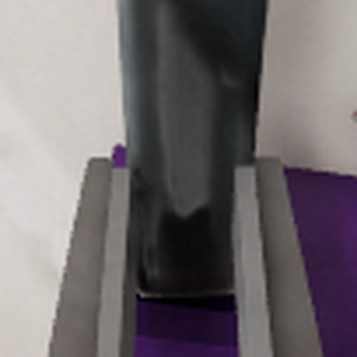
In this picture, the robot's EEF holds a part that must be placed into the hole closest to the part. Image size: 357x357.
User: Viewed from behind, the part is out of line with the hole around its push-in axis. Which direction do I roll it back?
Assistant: Clockwise
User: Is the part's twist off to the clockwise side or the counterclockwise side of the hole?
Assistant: counterclockwise
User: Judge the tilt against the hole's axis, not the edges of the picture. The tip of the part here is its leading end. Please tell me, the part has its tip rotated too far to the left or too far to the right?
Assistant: Too far to the right.
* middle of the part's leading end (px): (189, 291)
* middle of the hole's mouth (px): (188, 297)
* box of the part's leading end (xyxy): [137, 284, 242, 297]
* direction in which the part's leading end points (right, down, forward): [-0.06, 0.73, 0.68]
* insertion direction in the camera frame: [-0.14, 0.74, 0.66]
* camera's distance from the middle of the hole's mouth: 14.5 cm
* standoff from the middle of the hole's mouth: 1 mm
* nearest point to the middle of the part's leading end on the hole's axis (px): (188, 293)
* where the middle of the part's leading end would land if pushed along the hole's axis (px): (189, 295)
